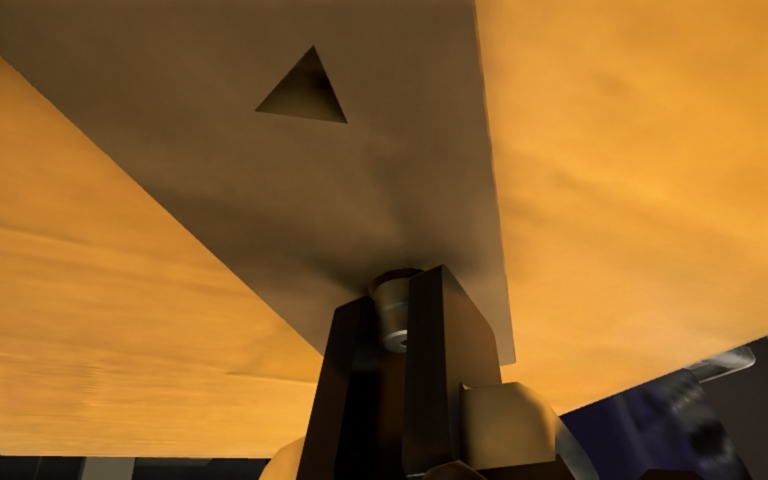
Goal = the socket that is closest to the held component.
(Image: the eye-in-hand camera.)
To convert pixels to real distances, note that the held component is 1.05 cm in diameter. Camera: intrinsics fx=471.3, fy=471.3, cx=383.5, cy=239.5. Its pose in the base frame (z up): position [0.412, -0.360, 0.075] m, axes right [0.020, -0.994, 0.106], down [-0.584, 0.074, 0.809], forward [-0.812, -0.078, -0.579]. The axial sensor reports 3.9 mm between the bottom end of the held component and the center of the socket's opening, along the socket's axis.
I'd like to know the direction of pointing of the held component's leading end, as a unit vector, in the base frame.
[-0.01, -0.01, -1.00]
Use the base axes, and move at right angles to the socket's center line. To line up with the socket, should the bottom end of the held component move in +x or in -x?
-x
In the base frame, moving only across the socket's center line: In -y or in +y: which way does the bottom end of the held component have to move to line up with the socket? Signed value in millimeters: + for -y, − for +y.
0.9
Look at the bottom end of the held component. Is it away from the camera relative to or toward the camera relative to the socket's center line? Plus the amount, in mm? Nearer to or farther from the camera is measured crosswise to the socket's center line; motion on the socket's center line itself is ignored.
Toward, 5.0 mm
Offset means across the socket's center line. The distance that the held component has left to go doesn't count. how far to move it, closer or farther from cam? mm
farther, 5.0 mm
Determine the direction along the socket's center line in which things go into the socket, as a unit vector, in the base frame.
[0.00, 0.00, -1.00]
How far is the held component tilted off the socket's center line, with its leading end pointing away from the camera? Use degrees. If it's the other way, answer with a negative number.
1
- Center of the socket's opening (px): (401, 286)
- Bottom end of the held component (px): (400, 291)
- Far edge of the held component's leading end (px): (402, 304)
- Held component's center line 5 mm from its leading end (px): (403, 314)
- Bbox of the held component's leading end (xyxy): [374, 276, 427, 304]
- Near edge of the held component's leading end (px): (398, 277)
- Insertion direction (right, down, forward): [-0.11, -0.81, 0.58]
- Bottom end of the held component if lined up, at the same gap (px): (404, 302)
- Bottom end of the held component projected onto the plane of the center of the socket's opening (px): (398, 274)
